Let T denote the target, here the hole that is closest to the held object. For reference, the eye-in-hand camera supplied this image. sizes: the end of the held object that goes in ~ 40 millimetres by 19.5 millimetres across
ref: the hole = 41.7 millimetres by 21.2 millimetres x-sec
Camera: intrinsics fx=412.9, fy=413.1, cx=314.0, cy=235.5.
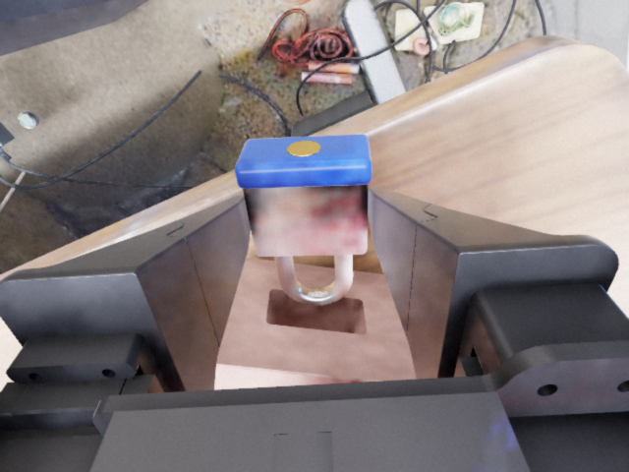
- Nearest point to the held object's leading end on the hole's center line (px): [318, 303]
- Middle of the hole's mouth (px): [316, 310]
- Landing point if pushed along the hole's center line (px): [316, 309]
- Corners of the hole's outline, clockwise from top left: [270, 288], [362, 299], [367, 335], [265, 323]
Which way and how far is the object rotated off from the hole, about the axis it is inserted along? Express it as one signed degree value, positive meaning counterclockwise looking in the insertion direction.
-2°
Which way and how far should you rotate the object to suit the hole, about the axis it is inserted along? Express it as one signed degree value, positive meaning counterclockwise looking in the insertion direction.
+2°
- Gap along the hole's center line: 4.0 mm
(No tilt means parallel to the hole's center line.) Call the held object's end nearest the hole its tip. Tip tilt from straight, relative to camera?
6° away from the camera.
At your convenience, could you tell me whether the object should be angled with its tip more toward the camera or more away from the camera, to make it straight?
Toward
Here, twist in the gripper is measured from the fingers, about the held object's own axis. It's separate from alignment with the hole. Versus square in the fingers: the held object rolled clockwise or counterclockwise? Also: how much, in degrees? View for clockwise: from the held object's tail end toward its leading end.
Clockwise, 4°
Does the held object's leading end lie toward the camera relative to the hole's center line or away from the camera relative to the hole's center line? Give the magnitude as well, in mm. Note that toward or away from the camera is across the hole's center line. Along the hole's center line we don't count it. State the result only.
Away, 0.5 mm
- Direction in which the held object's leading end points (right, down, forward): [0.07, 0.79, 0.61]
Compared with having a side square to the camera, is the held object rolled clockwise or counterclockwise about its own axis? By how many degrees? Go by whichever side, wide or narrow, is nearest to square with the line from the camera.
Clockwise, 6°
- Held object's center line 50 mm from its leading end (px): [308, 203]
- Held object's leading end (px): [317, 302]
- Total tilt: 13°
